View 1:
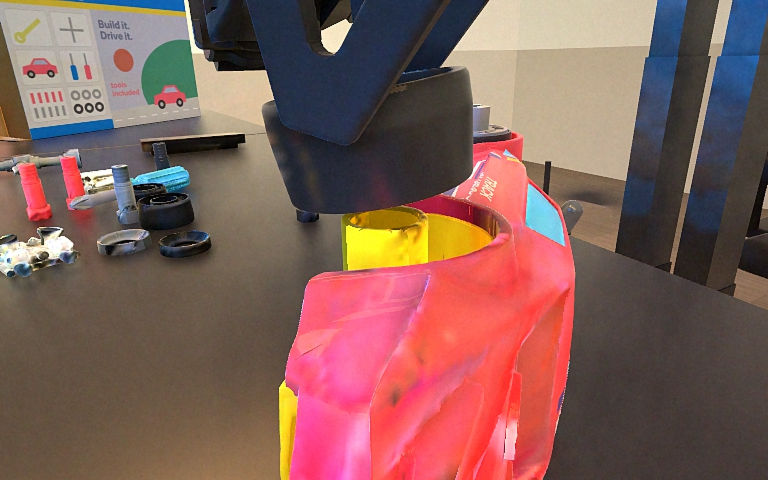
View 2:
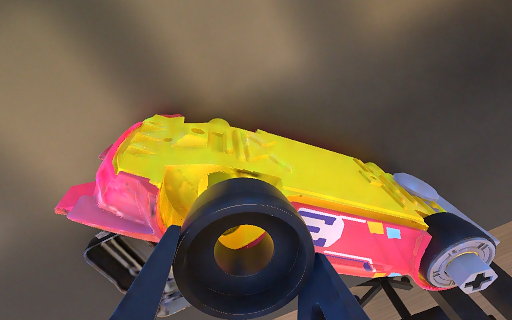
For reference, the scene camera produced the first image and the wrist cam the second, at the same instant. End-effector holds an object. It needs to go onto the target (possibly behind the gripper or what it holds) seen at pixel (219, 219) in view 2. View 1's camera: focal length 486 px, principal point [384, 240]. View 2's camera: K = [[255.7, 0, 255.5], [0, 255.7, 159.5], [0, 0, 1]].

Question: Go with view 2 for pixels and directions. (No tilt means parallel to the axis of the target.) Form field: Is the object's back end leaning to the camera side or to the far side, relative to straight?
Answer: The back end leans 9° to the camera side.

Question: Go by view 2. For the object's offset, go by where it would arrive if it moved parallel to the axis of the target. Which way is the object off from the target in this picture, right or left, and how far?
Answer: Right, 9 mm

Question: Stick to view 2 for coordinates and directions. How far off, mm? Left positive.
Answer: -9 mm
